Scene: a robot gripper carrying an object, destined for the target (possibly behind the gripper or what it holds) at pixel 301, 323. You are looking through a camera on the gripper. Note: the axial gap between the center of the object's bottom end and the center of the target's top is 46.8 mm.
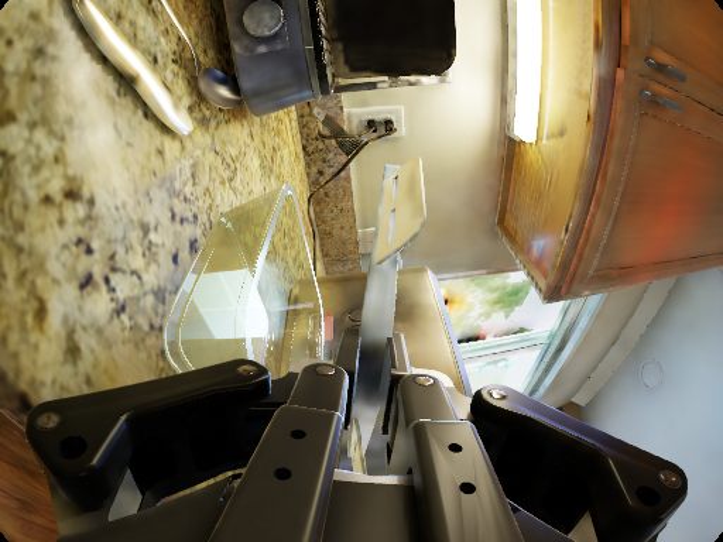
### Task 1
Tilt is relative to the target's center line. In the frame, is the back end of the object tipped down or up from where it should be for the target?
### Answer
down
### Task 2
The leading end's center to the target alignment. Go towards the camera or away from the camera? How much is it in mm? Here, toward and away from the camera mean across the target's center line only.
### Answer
Can't tell exactly from this view: somewhere between 9 mm towards and 10 mm away. I'd look again from closer, or from another side.
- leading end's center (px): (366, 316)
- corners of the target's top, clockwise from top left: (290, 169), (324, 313), (322, 465), (232, 353)
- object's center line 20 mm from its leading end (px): (394, 319)
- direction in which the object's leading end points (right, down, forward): [-0.99, -0.12, 0.05]
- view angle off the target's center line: 77°
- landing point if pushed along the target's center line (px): (301, 322)
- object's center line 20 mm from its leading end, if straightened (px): (394, 313)
